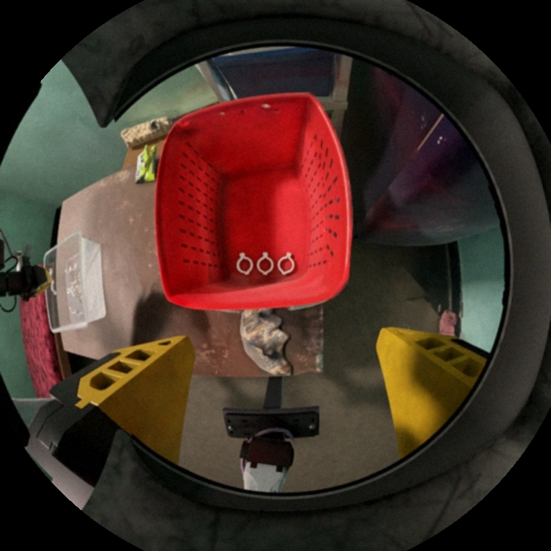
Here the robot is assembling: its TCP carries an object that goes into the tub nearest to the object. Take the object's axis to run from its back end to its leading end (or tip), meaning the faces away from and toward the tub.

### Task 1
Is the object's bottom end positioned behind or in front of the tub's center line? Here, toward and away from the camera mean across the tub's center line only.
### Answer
behind

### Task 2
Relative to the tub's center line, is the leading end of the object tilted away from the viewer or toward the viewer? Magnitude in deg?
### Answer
3 degrees toward
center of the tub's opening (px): x=60, y=285
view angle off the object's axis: 66 degrees
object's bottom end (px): x=53, y=282
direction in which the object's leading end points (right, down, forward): [0.10, -0.02, 0.99]

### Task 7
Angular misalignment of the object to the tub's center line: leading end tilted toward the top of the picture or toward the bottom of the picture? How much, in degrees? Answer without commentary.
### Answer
2 degrees up

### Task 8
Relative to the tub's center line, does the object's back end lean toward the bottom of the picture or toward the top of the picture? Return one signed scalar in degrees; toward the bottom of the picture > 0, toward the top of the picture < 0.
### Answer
2
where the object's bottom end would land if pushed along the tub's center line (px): x=55, y=282
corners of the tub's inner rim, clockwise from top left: x=44, y=256, x=79, y=231, x=87, y=323, x=52, y=330
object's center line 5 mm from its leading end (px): x=51, y=282
